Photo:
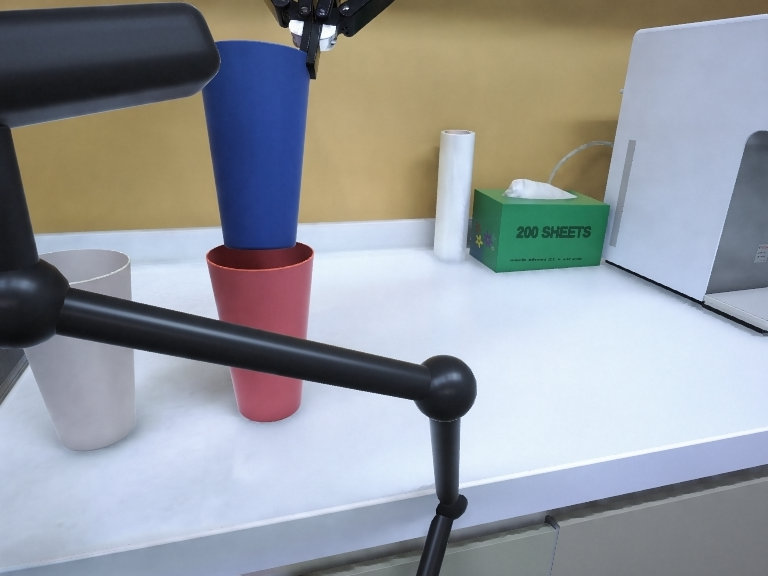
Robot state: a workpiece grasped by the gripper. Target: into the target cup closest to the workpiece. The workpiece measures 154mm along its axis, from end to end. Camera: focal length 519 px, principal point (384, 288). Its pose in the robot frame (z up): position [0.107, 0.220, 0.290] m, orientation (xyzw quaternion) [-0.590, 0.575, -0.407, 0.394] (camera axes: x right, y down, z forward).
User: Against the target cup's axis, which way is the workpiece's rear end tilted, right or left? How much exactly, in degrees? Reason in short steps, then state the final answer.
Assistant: Bottom at (260, 246)
50 mm back along its center line: (259, 187)
If it were straight, that would be at (257, 188)
The difference has a component of 1.9 px right
At about 1.23 px/mm, that's 1.9 / 1.23 = 1.5 mm
Its rear end leans asin(1.5 / 50) = 2° that way, so its bottom points left
=> 2 degrees right

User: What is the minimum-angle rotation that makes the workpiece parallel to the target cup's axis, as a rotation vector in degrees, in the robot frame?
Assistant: [1, -11, 0]

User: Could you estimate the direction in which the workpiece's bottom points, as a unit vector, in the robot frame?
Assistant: [-0.20, -0.02, -0.98]

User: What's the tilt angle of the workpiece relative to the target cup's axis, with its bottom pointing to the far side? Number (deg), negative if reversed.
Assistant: -11

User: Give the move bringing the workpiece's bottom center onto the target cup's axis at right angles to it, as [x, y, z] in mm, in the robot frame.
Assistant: [-0.5, -0.1, 0.0]
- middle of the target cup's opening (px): (261, 253)
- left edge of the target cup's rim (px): (207, 255)
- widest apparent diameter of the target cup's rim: 106 px
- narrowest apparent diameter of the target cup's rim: 30 px
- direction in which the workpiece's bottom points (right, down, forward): [-0.01, 0.99, 0.17]
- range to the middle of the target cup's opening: 46.1 cm
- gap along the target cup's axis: 5.8 mm
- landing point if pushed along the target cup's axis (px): (261, 253)
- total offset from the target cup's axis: 0.5 mm
